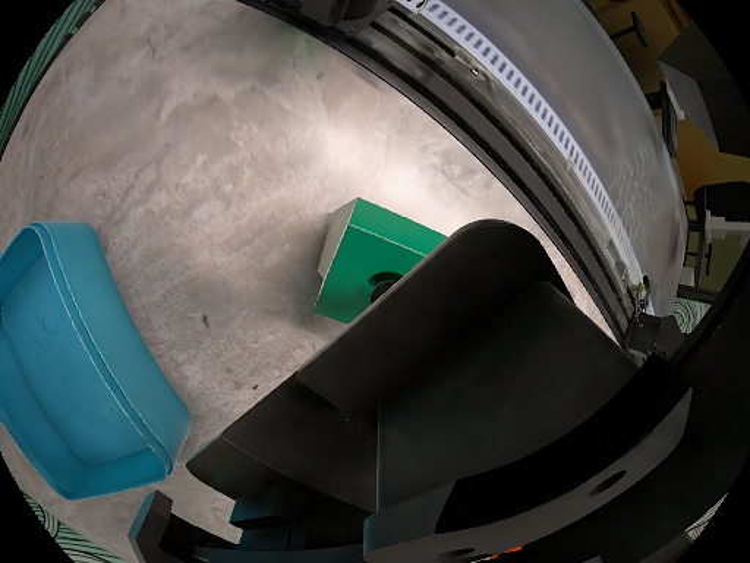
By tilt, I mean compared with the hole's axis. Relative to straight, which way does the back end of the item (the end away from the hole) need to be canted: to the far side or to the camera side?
Far side

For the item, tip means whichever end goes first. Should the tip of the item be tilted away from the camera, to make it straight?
No

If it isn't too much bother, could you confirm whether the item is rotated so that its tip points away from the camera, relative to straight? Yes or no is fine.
Yes
